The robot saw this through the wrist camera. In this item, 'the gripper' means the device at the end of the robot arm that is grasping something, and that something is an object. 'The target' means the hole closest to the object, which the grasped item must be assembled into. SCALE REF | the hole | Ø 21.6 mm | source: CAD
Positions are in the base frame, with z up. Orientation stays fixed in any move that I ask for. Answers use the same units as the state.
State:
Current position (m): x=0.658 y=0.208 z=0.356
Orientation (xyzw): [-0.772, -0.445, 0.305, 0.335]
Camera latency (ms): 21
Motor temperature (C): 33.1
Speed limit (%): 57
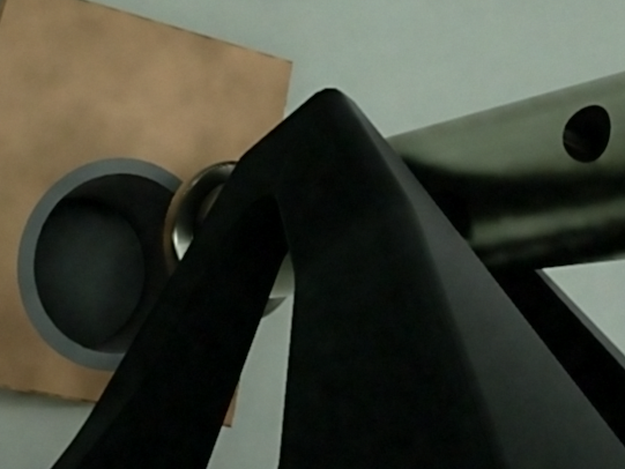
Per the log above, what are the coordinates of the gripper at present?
x=0.658 y=0.208 z=0.356
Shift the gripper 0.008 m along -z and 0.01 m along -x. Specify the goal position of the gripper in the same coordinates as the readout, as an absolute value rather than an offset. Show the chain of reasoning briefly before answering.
Now at x=0.658 y=0.208 z=0.356
Move by x=-0.010 y=0.000 z=-0.008
x: 0.658 - 0.010 = 0.648
y: 0.208 + 0.000 = 0.208
z: 0.356 - 0.008 = 0.348
Answer: x=0.648 y=0.208 z=0.348
